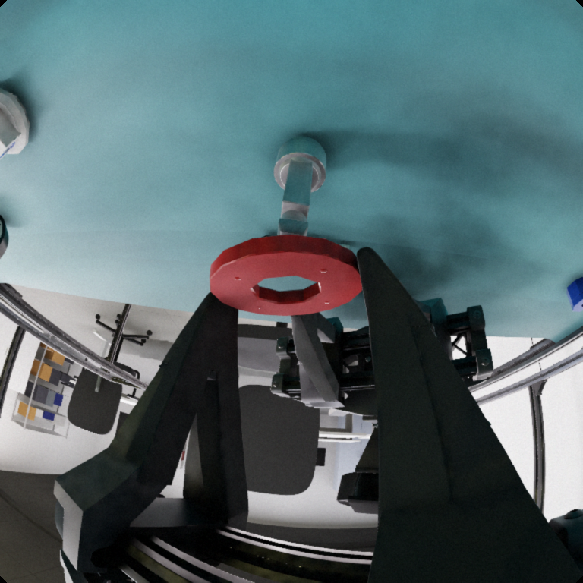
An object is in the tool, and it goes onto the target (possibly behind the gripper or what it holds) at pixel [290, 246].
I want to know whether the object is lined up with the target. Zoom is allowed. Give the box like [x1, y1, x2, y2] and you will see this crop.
[160, 170, 390, 400]
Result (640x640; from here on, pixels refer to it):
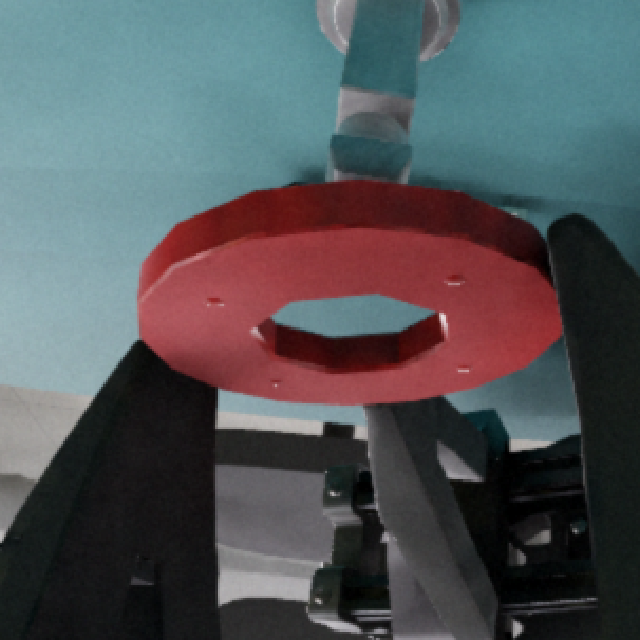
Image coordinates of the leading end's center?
(351, 296)
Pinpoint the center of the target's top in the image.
(361, 212)
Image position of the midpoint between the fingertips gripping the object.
(370, 326)
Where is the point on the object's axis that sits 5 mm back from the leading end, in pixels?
(352, 340)
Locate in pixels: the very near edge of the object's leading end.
(372, 174)
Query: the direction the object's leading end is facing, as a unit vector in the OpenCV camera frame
[-0.02, -0.92, 0.39]
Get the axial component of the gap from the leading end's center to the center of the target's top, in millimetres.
12
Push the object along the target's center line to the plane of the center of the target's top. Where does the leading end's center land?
(362, 210)
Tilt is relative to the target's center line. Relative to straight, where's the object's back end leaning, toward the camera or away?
It's leaning away from the camera.
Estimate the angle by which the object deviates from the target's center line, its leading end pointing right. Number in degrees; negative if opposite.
-7
